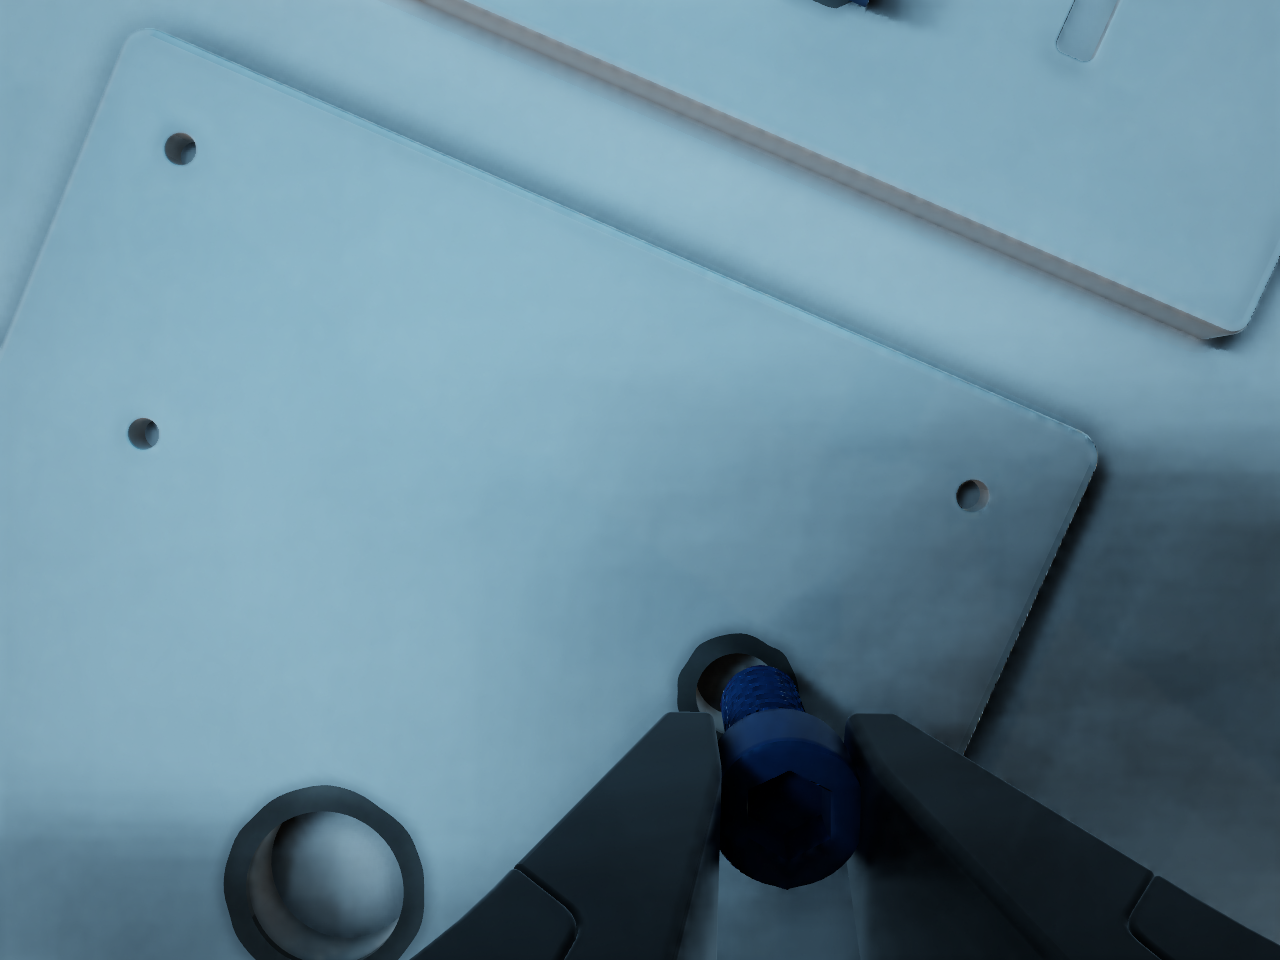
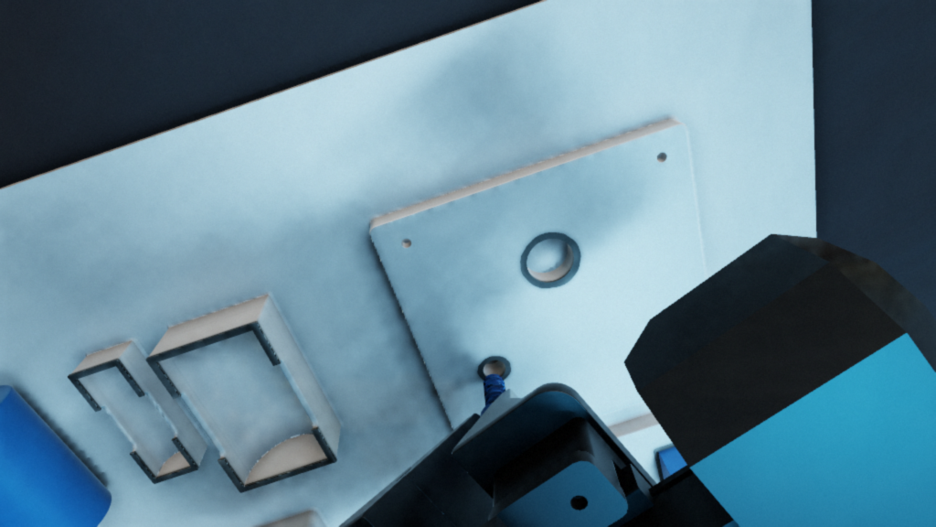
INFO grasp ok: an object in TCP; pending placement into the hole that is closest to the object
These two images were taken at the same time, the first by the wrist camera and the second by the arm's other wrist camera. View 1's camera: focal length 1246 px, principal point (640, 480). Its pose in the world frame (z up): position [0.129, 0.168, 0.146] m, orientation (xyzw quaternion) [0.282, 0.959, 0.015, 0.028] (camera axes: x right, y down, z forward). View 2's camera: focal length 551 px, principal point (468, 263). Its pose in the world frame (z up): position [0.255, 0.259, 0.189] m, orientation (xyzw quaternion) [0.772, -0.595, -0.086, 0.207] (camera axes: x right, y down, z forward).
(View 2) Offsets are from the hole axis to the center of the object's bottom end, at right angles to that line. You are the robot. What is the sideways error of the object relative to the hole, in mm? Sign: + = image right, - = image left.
-1 mm
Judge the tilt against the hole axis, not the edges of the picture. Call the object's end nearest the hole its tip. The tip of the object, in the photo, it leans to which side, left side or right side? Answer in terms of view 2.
right
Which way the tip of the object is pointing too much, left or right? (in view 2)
It points too much to the right.
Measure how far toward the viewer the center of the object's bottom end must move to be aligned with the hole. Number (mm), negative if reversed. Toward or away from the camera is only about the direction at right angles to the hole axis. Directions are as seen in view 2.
1
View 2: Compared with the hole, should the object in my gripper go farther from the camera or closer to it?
It should go closer to the camera.
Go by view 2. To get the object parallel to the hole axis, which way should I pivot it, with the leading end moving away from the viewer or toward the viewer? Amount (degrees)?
toward, 4 degrees
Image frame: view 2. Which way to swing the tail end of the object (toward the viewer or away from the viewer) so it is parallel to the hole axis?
away
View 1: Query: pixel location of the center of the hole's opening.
(737, 694)
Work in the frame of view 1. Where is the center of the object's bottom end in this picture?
(759, 701)
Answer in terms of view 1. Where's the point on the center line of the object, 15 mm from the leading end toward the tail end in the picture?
(773, 756)
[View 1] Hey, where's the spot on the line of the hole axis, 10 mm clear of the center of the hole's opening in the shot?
(741, 717)
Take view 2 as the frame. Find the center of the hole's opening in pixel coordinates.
(494, 369)
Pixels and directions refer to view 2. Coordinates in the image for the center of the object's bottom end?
(493, 382)
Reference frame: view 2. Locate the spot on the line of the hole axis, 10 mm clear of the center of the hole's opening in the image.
(498, 385)
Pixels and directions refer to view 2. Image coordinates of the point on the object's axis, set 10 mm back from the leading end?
(495, 398)
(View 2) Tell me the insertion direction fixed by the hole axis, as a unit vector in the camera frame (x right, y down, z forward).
[-0.11, -0.42, 0.90]
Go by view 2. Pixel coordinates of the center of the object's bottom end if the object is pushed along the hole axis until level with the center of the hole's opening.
(491, 373)
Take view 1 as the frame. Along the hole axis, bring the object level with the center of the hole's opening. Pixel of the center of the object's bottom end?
(757, 689)
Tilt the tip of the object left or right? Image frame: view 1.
Right
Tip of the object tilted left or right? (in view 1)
Left
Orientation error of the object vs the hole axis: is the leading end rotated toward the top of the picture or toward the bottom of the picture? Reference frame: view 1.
up
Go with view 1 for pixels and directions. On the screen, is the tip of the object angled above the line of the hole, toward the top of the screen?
Yes
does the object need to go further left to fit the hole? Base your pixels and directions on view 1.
yes
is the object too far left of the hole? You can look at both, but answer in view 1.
no
